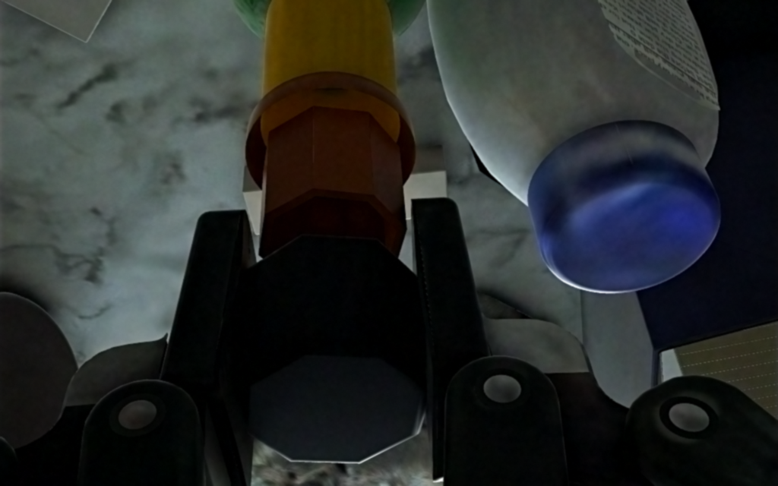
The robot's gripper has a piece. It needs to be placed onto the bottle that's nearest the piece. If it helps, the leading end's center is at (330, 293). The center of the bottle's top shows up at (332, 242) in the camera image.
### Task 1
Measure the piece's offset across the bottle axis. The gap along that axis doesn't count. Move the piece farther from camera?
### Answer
No
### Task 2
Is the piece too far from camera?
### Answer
Yes
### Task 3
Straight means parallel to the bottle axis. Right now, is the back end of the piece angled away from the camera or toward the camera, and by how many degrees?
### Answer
Toward the camera, 4.4 degrees
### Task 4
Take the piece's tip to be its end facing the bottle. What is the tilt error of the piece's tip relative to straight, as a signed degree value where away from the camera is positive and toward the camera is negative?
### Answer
+4.4°
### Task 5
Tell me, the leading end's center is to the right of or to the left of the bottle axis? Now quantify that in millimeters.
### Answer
0.3 mm left
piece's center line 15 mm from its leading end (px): (332, 372)
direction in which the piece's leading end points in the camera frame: [-0.06, -0.67, 0.74]
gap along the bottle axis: 4.2 mm
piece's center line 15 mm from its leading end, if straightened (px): (332, 378)
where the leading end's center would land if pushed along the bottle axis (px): (330, 272)
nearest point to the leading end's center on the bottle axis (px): (332, 263)
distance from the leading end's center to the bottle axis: 6.6 mm
